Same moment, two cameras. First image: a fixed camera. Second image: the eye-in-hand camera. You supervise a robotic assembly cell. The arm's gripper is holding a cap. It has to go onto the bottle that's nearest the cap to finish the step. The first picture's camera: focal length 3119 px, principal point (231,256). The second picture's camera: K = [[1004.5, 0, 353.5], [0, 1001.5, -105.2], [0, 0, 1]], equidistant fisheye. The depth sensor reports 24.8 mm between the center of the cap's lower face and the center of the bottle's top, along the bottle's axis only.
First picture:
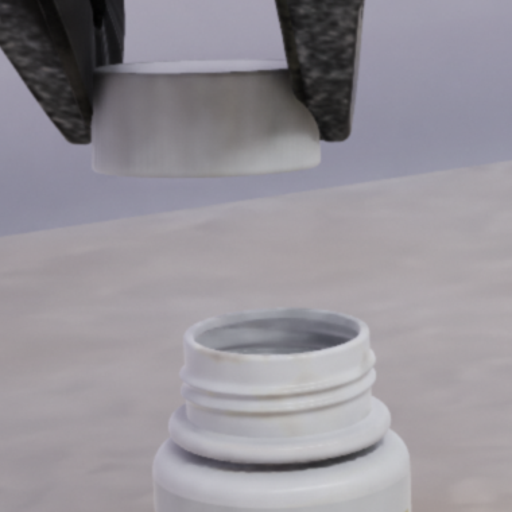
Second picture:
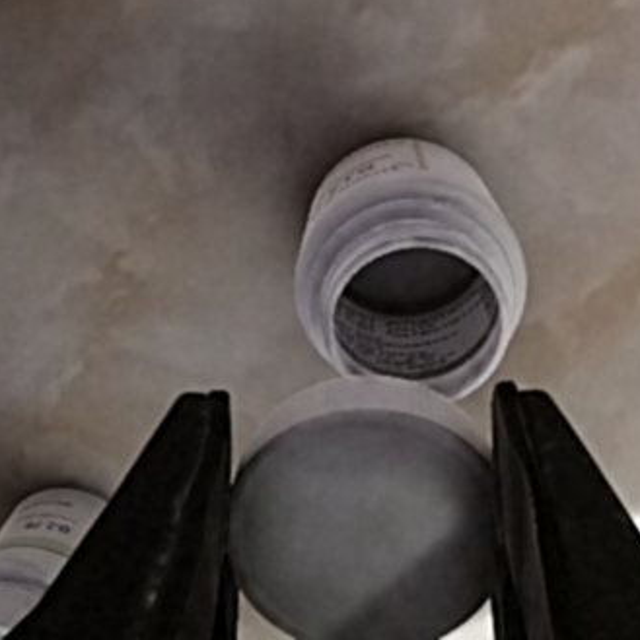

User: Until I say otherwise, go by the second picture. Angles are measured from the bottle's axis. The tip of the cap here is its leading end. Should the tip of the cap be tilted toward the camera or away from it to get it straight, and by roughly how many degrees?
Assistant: Toward the camera, 7°

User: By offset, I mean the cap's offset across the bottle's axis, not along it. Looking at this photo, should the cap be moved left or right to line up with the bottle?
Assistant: It should be moved right.

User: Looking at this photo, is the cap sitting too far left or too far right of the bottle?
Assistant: It's sitting too far left.

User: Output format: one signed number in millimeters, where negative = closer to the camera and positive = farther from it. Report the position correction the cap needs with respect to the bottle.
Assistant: -11

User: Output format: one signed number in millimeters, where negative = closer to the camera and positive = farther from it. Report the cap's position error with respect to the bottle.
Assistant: 11
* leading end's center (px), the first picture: (206,166)
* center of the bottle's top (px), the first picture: (276,331)
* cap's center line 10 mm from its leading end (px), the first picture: (204,87)
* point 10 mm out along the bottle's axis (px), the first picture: (273,257)
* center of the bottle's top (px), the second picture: (417,326)
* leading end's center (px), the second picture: (368,495)
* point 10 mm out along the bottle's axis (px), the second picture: (421,353)
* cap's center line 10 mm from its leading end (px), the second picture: (367,530)
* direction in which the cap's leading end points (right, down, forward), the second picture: [0.02, 0.22, 0.98]
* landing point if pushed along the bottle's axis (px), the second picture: (367,408)
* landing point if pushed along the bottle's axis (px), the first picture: (214,356)

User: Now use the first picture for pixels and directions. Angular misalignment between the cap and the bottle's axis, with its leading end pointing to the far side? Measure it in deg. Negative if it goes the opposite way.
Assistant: -7

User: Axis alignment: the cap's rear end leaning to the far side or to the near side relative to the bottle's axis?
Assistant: far side

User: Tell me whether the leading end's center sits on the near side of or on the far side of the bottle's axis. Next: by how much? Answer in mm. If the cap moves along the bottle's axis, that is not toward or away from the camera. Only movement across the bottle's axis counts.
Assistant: near side, 11 mm
